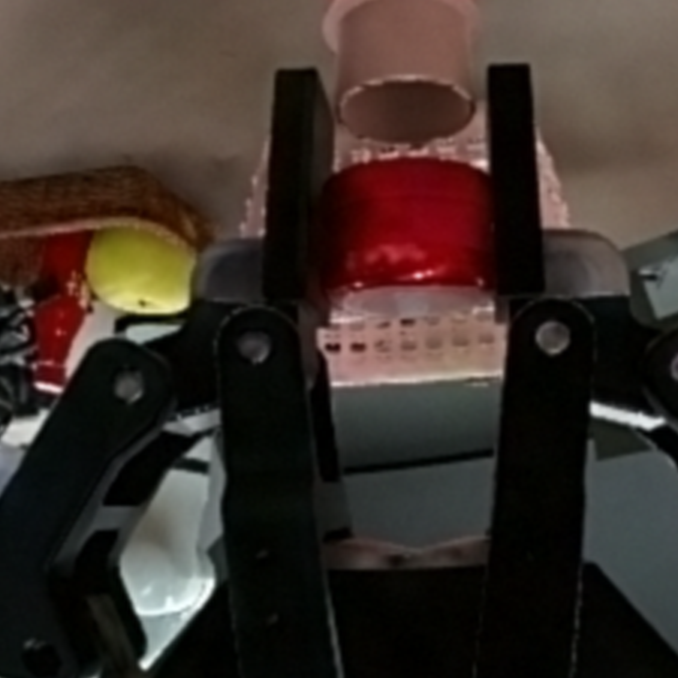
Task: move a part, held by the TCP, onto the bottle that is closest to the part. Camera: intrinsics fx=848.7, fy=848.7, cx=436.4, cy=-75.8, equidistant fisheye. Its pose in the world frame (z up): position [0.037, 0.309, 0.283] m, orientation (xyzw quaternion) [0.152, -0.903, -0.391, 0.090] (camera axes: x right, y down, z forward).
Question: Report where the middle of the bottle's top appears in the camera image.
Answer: (405, 114)

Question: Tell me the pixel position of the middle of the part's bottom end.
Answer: (408, 189)

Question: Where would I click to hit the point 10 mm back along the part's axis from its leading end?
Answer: (410, 247)

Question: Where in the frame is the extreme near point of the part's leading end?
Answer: (407, 155)

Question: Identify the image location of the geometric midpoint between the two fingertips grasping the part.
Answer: (406, 100)

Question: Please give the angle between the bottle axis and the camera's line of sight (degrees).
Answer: 60.1°

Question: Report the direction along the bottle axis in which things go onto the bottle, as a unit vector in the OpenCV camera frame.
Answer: [-0.04, -0.73, 0.68]

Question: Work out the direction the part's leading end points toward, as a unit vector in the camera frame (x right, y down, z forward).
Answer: [-0.05, -0.78, 0.62]

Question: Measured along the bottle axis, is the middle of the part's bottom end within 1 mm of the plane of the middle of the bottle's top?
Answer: No

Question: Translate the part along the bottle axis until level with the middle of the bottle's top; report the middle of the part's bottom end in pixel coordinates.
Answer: (406, 121)

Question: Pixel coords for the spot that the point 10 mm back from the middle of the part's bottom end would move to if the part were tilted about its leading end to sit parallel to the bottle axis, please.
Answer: (410, 246)

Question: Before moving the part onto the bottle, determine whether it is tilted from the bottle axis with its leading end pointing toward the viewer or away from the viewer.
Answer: Toward

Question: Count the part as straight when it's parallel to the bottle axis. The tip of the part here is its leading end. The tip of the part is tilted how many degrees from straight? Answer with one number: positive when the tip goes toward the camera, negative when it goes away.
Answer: +4.0°

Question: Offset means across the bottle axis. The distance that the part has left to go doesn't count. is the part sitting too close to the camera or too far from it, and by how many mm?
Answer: too far from the camera, 2.2 mm

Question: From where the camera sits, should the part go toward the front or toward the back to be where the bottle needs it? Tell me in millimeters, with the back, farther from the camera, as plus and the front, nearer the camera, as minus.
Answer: -2.2 mm

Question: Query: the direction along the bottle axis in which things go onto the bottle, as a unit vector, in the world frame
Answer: [0.00, 0.00, -1.00]

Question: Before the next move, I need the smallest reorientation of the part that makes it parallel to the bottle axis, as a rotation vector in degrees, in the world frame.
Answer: [4, 1, 0]

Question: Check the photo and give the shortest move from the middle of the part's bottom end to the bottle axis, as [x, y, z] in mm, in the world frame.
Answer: [0.9, -2.1, 0.0]

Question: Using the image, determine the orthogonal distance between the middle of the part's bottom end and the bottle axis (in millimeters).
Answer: 2.2 mm
